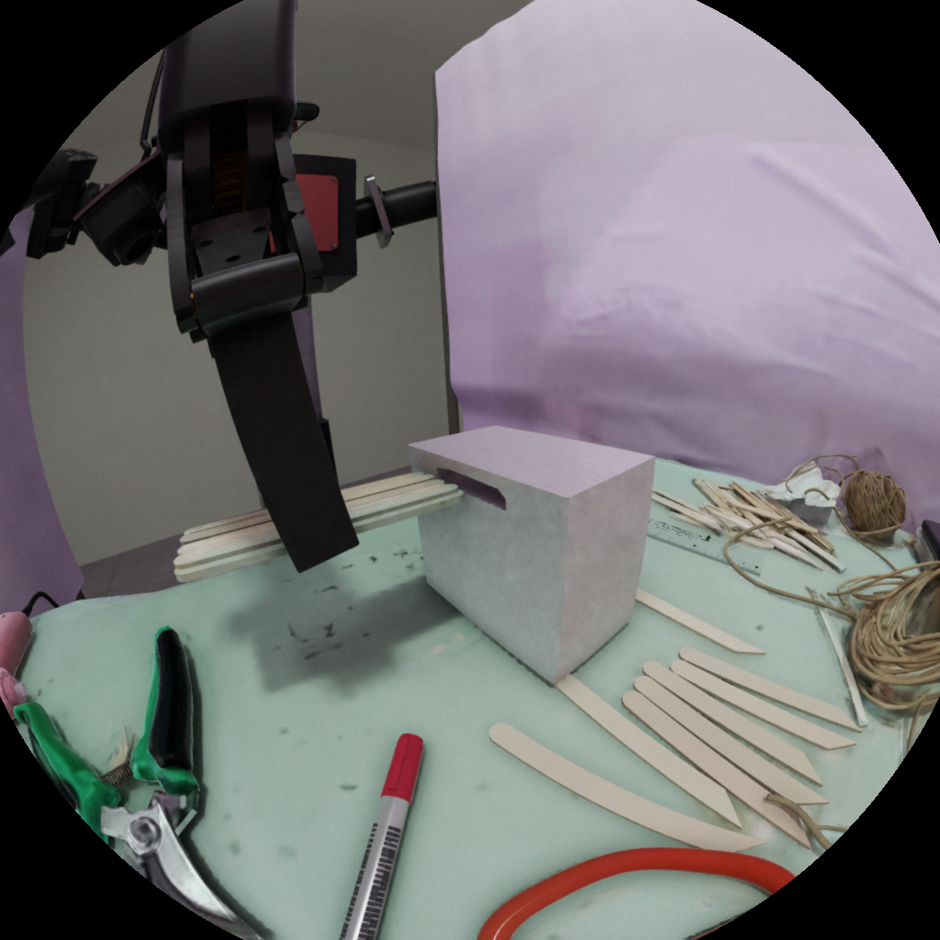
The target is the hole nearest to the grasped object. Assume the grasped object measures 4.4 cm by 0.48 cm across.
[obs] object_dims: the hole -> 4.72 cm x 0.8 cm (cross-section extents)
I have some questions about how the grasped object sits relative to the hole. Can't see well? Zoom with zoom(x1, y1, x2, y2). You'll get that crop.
zoom(150, 260, 620, 730)
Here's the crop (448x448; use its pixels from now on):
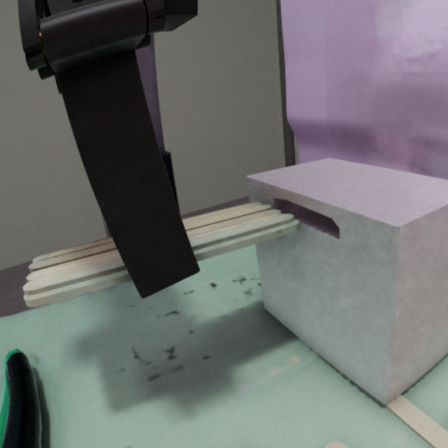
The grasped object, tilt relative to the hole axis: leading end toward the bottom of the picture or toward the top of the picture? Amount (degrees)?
Down, 1°
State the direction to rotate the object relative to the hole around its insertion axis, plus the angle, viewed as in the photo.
clockwise, 2°
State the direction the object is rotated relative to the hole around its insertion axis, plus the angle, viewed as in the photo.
counterclockwise, 2°
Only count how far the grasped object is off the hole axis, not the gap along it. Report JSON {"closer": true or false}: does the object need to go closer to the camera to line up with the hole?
{"closer": true}
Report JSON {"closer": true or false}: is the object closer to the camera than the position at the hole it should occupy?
{"closer": false}
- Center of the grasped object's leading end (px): (277, 212)
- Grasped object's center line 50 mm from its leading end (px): (175, 239)
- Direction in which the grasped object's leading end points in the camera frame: [0.81, -0.21, 0.55]
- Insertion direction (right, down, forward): [0.81, -0.23, 0.54]
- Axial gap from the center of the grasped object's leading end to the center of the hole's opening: 1.5 mm
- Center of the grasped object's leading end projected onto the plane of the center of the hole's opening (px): (280, 211)
